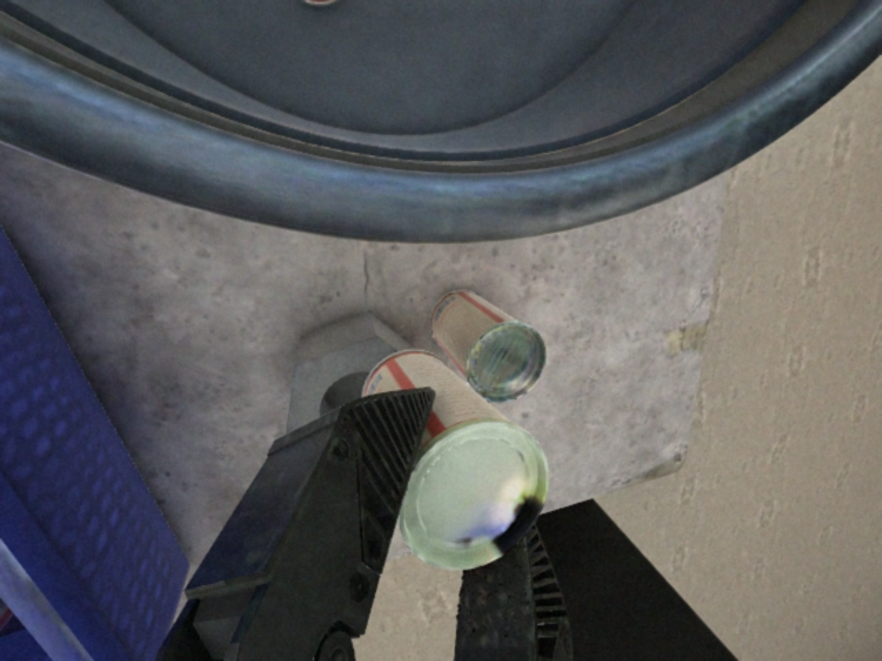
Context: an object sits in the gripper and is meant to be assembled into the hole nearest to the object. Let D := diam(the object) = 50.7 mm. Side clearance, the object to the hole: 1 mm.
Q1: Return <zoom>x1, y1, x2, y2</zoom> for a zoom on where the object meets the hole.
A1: <zoom>160, 160, 610, 610</zoom>
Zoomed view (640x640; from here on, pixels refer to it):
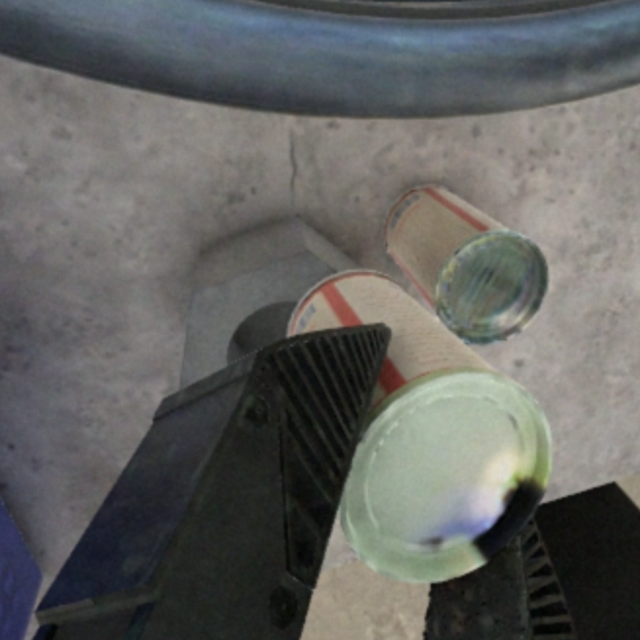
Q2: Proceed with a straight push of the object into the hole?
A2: No. Swing the object's tail end 4° left and 6° to the far side, pivoting on its leading end. Move the object 28.2 mm left and 24.9 mm to the far side. Then push it straight in.
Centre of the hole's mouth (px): [287, 354]
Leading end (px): [355, 335]
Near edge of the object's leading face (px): [339, 272]
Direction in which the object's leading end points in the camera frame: [-0.32, -0.20, 0.93]
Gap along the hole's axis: 44.0 mm
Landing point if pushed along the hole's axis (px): [336, 289]
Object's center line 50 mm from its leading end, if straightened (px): [390, 417]
